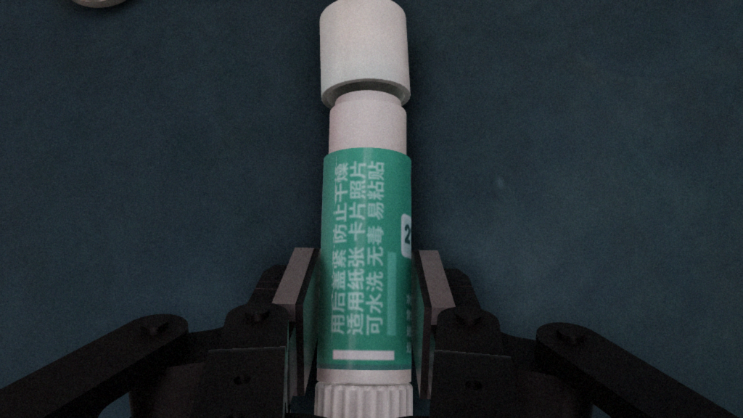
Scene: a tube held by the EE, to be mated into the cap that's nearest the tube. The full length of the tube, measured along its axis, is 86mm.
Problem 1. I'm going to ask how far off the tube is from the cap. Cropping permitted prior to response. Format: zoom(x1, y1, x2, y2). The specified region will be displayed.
zoom(200, 40, 540, 380)
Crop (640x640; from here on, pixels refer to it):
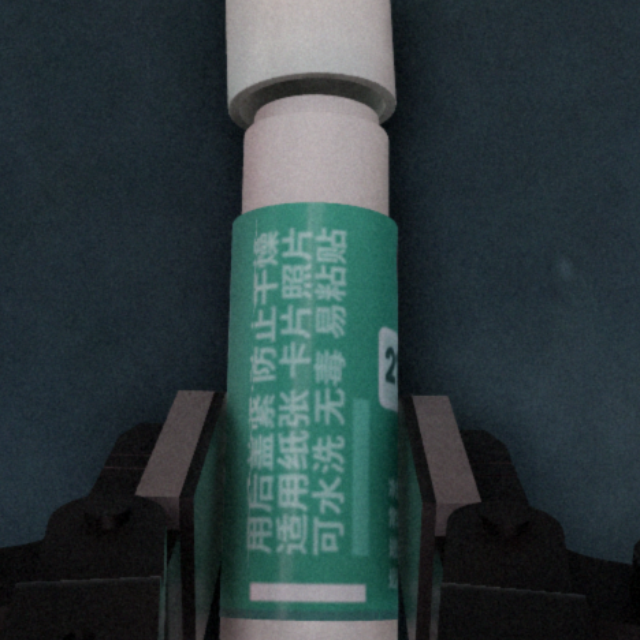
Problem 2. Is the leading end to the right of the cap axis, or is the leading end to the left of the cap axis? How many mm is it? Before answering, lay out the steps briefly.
Leading end at (316, 120), cap at (312, 110)
Gap along the axis ≈ 1.6 mm
Pushed straight in, it lands at (316, 109)
Its miss has a component of 4.1 px to the right
Scale that way ≈ 6.7 px/mm
Offset = 4.1 / 6.7 = 0.6 mm
Final answer: Right, 0.6 mm
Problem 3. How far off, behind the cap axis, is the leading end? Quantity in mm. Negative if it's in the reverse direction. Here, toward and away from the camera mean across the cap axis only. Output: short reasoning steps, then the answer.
Leading end at (316, 120), cap at (312, 110)
Gap along the axis ≈ 1.6 mm
Pushed straight in, it lands at (316, 109)
Its miss has a component of 0.0 px away from the viewer
Scale that way ≈ 2.75 px/mm
Offset = 0.0 / 2.75 = 0.0 mm
Final answer: 0.0
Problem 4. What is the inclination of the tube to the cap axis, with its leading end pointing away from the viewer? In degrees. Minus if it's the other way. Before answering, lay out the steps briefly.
If it were straight, the tube would be seen about 67° from end-on
It's seen about 67° from end-on
Its back end leans 67 - 67 = 0°
Final answer: 0
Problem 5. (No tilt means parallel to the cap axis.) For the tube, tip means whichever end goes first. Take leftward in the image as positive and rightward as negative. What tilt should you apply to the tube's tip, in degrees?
3°
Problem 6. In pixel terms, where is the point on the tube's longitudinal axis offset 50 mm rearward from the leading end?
(311, 455)
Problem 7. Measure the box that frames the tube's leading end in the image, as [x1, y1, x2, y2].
[254, 93, 379, 143]
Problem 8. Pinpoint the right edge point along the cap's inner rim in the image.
(385, 107)
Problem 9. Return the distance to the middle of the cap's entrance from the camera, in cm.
16.8 cm
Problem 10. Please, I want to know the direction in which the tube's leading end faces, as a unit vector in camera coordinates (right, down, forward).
[0.01, -0.97, 0.22]
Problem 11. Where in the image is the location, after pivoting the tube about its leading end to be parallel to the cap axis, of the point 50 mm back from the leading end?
(330, 455)
